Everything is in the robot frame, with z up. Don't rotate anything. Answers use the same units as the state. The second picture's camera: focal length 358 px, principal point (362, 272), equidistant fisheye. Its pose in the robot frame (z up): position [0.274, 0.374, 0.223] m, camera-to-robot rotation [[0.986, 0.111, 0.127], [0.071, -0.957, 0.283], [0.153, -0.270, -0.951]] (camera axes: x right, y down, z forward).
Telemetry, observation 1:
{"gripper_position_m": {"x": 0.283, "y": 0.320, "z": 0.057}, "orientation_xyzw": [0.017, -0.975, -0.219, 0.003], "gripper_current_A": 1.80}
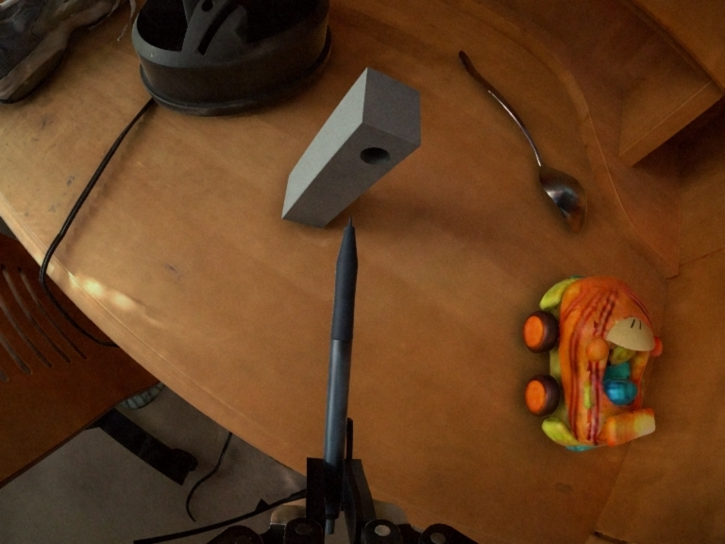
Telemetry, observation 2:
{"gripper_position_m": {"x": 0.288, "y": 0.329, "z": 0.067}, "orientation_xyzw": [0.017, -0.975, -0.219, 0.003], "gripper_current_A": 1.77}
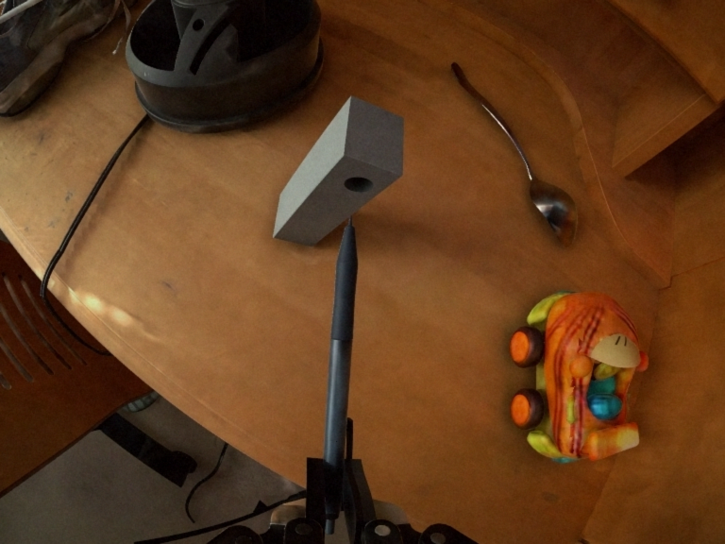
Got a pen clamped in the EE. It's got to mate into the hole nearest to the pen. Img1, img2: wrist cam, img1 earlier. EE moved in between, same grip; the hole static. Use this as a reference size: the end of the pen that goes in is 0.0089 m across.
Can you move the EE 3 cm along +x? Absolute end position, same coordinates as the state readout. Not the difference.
{"x": 0.318, "y": 0.329, "z": 0.067}
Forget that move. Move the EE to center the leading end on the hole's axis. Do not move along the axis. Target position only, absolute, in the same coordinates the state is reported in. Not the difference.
{"x": 0.290, "y": 0.329, "z": 0.065}
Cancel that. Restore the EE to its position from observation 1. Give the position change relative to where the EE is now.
{"x": -0.005, "y": -0.009, "z": -0.010}
